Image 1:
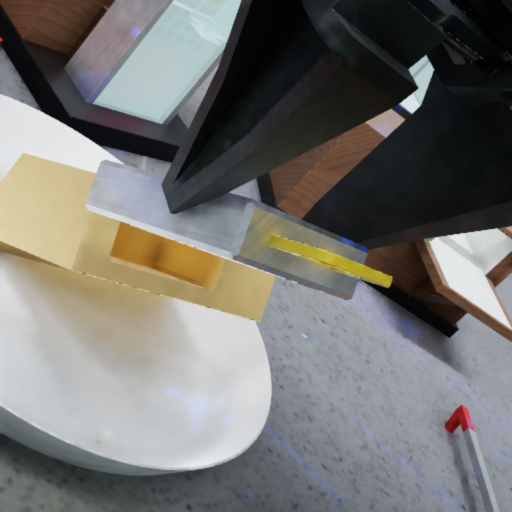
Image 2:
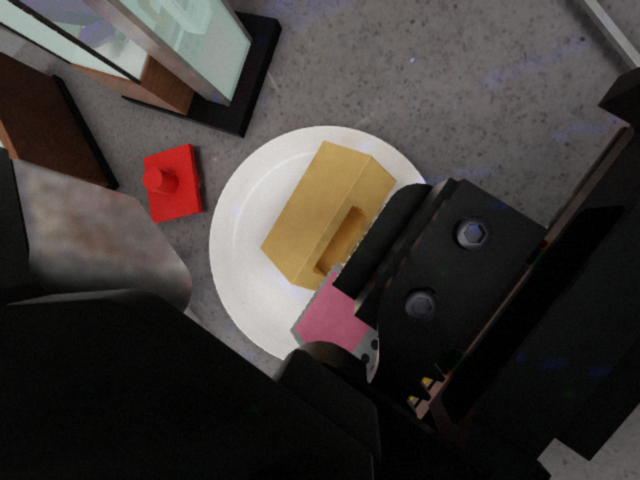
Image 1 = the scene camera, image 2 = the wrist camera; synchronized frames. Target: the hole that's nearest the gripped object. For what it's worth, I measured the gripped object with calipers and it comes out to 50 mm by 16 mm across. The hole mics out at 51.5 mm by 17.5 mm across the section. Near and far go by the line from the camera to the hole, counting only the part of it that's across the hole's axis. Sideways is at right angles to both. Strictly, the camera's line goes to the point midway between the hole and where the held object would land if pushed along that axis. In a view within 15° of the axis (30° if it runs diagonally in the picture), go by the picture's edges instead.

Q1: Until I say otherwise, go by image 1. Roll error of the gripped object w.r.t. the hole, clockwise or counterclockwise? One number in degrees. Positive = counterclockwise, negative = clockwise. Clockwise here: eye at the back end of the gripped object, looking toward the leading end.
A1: -1

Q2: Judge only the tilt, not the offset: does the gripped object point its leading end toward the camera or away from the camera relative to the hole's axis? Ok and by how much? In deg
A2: 1 degree away

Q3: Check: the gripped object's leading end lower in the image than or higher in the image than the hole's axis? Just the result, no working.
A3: higher

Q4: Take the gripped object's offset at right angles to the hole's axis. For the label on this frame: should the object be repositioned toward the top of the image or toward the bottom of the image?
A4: Bottom

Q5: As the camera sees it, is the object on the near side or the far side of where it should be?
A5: the near side
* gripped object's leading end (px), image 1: (152, 206)
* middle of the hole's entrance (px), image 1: (171, 253)
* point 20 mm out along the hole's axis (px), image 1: (207, 266)
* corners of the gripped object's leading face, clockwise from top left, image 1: (99, 157), (216, 204), (200, 249), (81, 207)
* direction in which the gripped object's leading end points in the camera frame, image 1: [-0.66, -0.22, 0.72]
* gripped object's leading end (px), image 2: (319, 298)
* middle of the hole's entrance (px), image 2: (340, 242)
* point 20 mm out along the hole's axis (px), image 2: (359, 256)
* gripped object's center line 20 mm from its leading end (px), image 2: (339, 320)
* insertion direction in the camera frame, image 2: [-0.54, -0.43, 0.72]
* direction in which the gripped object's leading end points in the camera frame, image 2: [-0.53, -0.45, 0.72]
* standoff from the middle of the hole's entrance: 22 mm
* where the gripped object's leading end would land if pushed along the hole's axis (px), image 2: (301, 278)
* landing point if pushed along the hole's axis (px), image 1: (112, 194)

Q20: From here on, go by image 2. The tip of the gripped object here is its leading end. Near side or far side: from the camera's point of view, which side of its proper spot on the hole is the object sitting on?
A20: Near side

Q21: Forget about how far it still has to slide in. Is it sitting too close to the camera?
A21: Yes

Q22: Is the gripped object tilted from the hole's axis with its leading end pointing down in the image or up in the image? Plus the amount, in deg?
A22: 1 degree up
